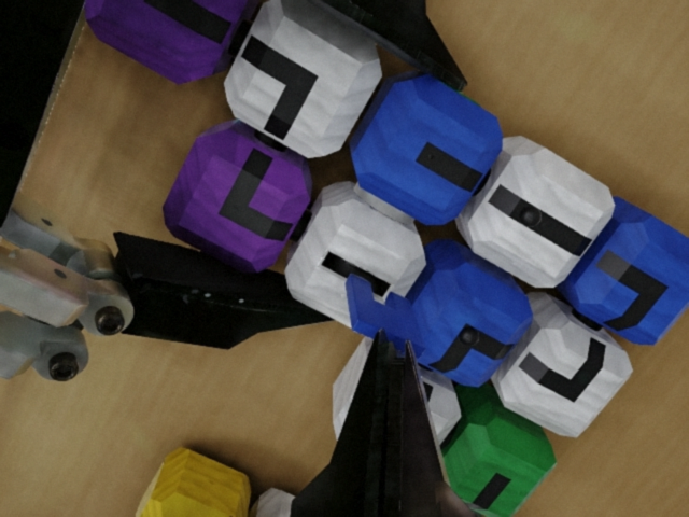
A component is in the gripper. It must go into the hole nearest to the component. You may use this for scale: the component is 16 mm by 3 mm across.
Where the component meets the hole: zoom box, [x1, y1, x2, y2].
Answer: [290, 200, 470, 380]
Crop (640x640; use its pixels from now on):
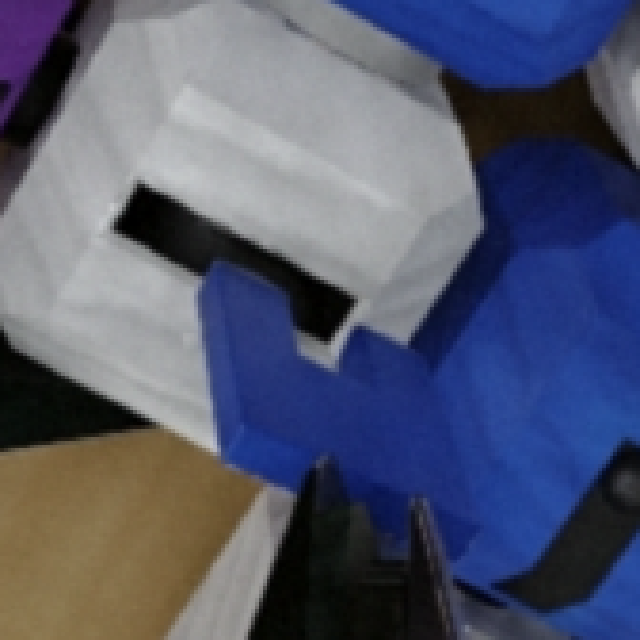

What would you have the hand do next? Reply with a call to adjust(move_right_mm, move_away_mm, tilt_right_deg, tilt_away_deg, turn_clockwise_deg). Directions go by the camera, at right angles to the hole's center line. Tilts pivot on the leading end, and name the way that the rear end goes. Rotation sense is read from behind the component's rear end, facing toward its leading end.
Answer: adjust(-4.2, -3.1, -2, -6, 2)

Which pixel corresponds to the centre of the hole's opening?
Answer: (235, 267)

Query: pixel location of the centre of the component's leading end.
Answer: (306, 307)

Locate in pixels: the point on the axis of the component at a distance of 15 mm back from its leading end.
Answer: (336, 427)

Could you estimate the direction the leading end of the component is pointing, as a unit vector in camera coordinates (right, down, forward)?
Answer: [-0.07, -0.44, 0.90]

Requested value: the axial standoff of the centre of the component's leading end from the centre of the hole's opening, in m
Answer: 0.0011

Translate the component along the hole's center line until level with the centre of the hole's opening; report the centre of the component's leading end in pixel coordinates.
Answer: (305, 300)

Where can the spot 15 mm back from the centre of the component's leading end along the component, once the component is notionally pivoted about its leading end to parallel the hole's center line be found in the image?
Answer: (326, 405)
